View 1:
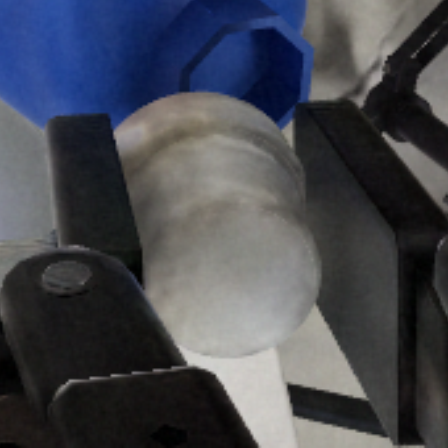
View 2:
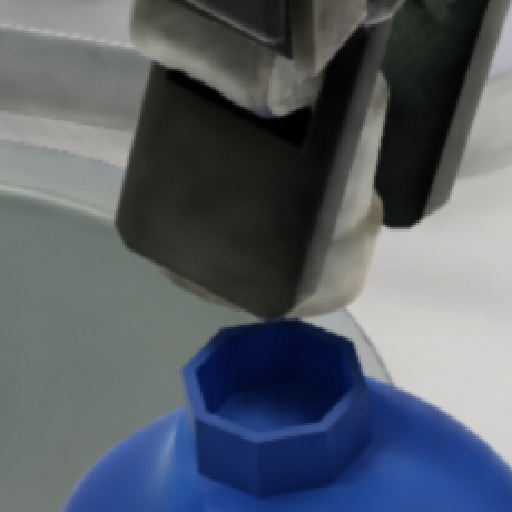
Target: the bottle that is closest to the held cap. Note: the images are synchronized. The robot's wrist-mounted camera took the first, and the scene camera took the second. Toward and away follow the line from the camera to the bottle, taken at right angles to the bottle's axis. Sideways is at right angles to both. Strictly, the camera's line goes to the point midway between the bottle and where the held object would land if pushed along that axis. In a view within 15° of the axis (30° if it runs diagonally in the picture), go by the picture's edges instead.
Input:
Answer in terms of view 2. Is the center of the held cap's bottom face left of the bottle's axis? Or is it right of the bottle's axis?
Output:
Left
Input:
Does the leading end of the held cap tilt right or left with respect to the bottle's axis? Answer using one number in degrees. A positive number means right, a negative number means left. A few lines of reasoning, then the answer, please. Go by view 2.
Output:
Leading end at (251,258)
10 mm back along its center line: (272,178)
If it were straight, that would be at (244,185)
The difference has a component of 28.7 px right
At about 9.56 px/mm, that's 28.7 / 9.56 = 3.0 mm
Its tail end leans asin(3.0 / 10) = 17° that way, so its leading end points left
=> -17
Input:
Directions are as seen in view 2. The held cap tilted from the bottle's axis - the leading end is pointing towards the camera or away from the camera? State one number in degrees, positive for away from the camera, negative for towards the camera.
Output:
-10
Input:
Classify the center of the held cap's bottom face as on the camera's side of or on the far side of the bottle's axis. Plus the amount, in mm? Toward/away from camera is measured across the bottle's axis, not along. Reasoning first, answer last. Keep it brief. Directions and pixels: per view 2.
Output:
View 2: leading end at (251,258), bottle at (273,378)
View 1: leading end at (194,184), bottle at (247,87)
Let g be the gap along the axis, d the offset away from view 2's camera, and s the offset to the right in view 2
s ≈ -1.2 mm
In view 2 it looks 12.9 mm out along the axis: 0.74 g + 0.67 d = 12.9
In view 1 it looks 13.1 mm across the axis (down is positive): 0.99 d - 0.11 s = 13.1
Solving: g = 5.6 mm, d = 13.1 mm
=> Far side, 13.1 mm
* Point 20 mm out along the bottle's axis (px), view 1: (336,170)
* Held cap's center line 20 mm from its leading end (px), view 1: (224,264)
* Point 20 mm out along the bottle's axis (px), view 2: (260,233)
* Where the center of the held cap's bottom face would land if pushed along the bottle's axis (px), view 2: (255,298)
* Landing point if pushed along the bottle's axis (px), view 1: (172,160)
